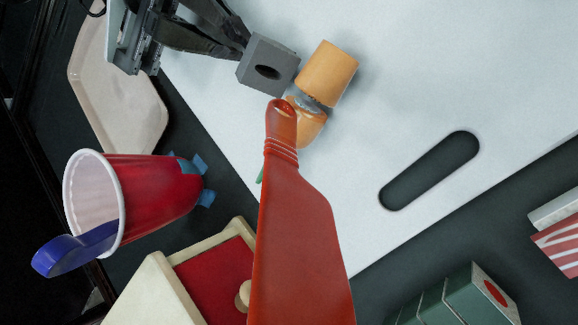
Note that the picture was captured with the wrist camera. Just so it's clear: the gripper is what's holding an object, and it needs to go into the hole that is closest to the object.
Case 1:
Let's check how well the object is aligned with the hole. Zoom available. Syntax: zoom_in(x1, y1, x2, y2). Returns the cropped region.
zoom_in(200, 30, 360, 190)
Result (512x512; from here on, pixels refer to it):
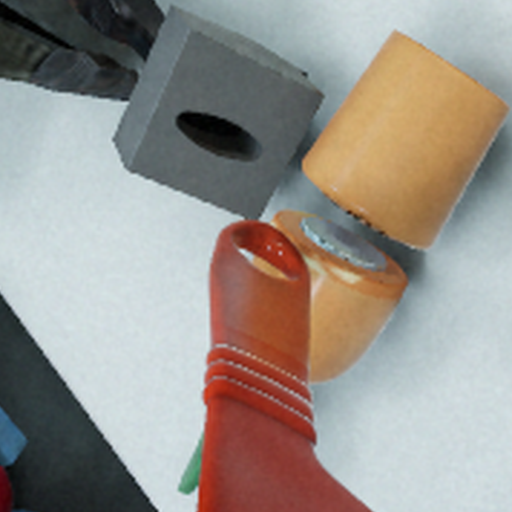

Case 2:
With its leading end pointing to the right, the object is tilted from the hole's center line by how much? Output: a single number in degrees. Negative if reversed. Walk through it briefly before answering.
Leading end at (260, 234)
50 mm back along its center line: (268, 345)
If it were straight, that would be at (333, 350)
The difference has a component of 63.4 px to the left
At about 5.16 px/mm, that's 63.4 / 5.16 = 12.3 mm
Its rear end leans asin(12.3 / 50) = 14° that way, so its leading end points to the right
Answer: 14

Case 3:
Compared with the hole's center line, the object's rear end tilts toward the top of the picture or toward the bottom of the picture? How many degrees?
3 degrees up

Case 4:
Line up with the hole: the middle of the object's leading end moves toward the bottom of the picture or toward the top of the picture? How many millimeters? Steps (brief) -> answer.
Leading end at (260, 234), hole at (220, 137)
Gap along the axis ≈ 33.4 mm
Pushed straight in, it lands at (224, 178)
Its miss has a component of 41.6 px toward the bottom of the picture
Scale that way ≈ 3.85 px/mm
Offset = 41.6 / 3.85 = 10.8 mm
Answer: 10.8 mm up
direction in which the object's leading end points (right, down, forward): [-0.05, -0.57, 0.82]
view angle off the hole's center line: 24 degrees
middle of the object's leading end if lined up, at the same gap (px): (256, 190)
